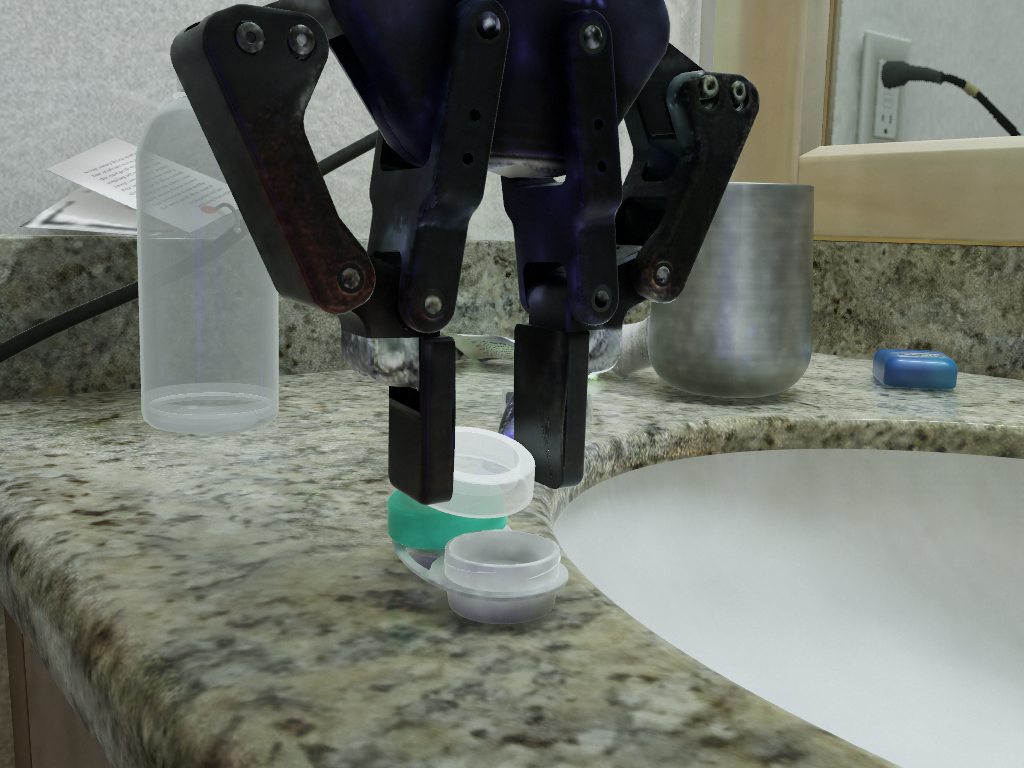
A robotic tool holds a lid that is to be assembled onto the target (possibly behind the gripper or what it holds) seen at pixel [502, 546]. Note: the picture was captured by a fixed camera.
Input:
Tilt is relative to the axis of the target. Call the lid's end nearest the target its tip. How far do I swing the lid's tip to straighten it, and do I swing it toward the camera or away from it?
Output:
13°, toward the camera
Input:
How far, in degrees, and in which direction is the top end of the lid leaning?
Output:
8° to the right
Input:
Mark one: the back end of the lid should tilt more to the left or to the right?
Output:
left
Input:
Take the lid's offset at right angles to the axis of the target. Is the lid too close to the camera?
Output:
No.
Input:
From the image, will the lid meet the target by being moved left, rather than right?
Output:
No
